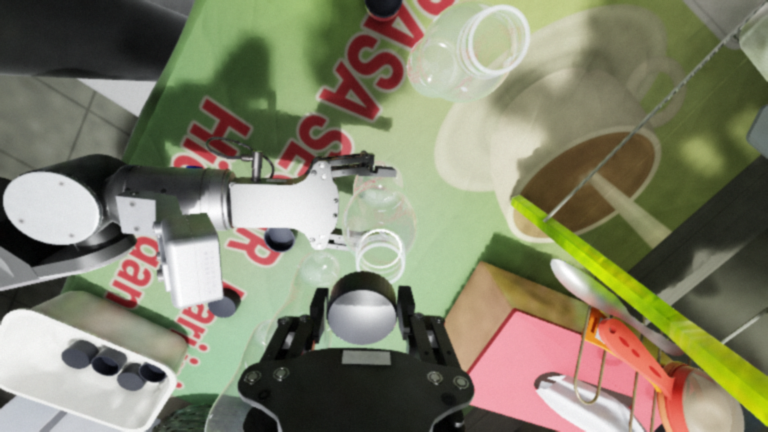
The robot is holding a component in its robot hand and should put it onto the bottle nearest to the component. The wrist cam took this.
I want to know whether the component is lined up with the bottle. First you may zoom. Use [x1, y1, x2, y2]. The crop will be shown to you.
[290, 190, 440, 340]
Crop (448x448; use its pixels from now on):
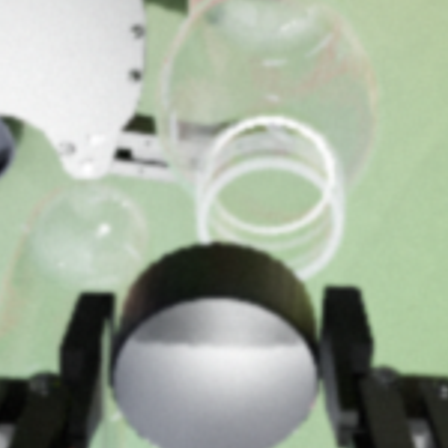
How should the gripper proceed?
Move the component 11 mm right and 10 mm towards the camera. Then slide it straight on.
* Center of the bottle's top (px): (270, 226)
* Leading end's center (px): (218, 326)
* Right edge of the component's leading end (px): (316, 326)
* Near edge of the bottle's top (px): (272, 159)
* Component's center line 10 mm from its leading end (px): (216, 357)
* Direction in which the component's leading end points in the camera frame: [-0.03, -0.37, 0.93]
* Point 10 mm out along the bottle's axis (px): (271, 250)
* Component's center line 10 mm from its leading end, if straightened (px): (216, 356)
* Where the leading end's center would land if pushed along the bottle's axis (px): (222, 263)
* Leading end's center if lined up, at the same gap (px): (272, 286)
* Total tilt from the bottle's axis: 1°
